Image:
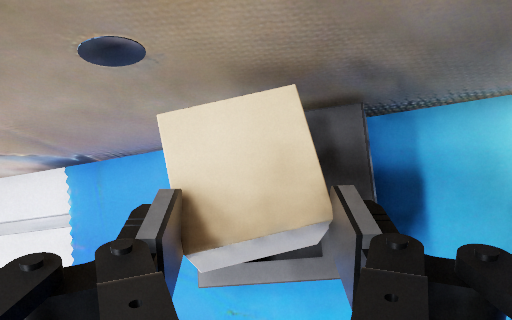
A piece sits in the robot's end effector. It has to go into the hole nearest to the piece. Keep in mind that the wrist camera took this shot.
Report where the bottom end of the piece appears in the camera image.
[246, 201]
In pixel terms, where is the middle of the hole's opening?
[266, 208]
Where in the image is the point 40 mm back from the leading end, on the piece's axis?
[243, 172]
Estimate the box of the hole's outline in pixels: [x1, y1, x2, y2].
[214, 151, 322, 264]
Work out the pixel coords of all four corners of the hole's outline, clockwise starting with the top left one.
[214, 164], [312, 151], [322, 256], [220, 264]
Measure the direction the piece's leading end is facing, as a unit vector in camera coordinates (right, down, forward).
[0.00, 0.33, 0.95]
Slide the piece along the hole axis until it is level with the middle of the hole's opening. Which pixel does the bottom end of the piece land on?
[266, 208]
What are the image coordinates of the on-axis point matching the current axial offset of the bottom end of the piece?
[245, 201]
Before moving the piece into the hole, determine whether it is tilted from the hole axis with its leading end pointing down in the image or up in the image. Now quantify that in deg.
down, 13°
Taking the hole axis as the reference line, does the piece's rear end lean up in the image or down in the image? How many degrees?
up, 13°
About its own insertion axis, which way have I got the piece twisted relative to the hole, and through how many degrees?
Counterclockwise, through 10 degrees.
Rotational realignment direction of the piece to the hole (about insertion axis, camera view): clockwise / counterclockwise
clockwise
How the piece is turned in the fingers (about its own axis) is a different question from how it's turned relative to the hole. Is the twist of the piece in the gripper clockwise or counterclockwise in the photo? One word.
counterclockwise
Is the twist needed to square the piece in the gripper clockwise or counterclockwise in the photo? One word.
clockwise
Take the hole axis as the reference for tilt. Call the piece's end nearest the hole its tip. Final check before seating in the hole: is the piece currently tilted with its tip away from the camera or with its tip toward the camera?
It is tilted with its tip 12° away from the camera.
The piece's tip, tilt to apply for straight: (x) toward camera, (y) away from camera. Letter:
x
